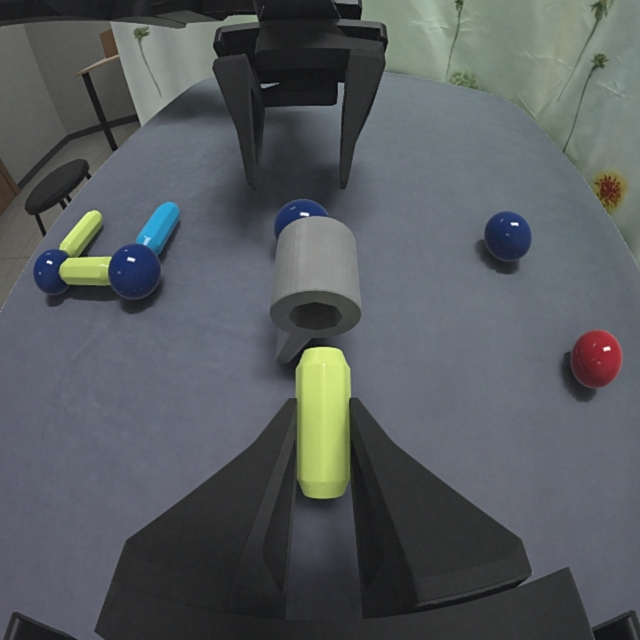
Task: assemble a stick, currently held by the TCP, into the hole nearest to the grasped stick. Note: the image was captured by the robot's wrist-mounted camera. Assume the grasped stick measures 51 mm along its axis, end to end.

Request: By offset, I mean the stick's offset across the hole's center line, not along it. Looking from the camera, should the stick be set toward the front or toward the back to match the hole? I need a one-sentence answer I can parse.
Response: It should be set toward the front.

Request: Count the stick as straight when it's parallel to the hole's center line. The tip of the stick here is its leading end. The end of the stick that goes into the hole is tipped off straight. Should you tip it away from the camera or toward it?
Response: away

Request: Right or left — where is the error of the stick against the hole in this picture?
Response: Right
